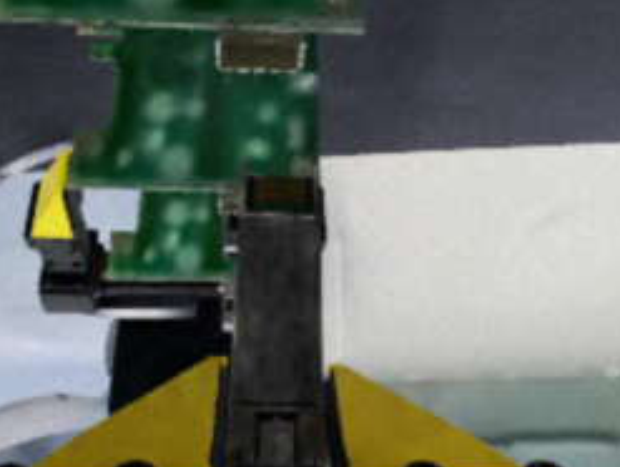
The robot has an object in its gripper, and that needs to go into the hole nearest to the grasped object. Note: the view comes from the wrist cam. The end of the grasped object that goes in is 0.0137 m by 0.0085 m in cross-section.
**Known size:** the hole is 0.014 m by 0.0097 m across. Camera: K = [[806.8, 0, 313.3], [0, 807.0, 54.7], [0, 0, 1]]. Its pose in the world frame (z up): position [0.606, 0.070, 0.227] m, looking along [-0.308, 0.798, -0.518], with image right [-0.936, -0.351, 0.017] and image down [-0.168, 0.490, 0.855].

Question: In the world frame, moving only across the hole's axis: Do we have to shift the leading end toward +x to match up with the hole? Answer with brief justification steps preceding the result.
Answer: Move to the right ≈ -3.7 mm, along [-0.95, -0.30, 0.00]
Move further from the camera ≈ -9.9 mm, along [-0.30, 0.95, 0.00]
x: -3.7 × -0.95 + -9.9 × -0.3 = 6.5 mm
Answer: Yes
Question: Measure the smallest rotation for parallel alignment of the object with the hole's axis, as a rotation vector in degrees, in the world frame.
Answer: [-5, -2, 0]
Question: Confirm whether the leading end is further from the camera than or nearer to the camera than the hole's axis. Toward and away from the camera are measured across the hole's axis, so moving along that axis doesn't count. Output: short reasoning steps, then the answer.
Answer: Leading end at (280, 171), hole at (260, 55)
Gap along the axis ≈ 17.7 mm
Pushed straight in, it lands at (280, 83)
Its miss has a component of 27.2 px further from the camera
Scale that way ≈ 2.76 px/mm
Offset = 27.2 / 2.76 = 9.9 mm
Answer: Further
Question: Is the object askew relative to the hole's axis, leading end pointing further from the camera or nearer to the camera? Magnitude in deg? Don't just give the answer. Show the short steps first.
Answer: If it were straight, the object would be seen about 67° from end-on
It's seen about 61° from end-on
Its tail end leans 67 - 61 = 6° nearer to the camera, so its leading end points further from the camera
Answer: Further, 6°
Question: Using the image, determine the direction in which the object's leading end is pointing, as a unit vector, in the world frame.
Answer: [-0.04, 0.09, -1.00]
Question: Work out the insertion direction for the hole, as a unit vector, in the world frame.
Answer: [0.00, 0.00, -1.00]
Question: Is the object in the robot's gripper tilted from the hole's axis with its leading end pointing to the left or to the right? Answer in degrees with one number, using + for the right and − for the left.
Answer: +1
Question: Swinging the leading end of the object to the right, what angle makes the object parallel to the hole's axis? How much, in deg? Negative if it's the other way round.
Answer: -1
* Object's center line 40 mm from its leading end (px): (275, 413)
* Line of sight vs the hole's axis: 59°
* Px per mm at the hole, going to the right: 5.7
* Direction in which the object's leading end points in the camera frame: [-0.01, -0.80, 0.60]
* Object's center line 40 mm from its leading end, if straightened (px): (278, 418)
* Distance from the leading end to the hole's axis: 10.6 mm
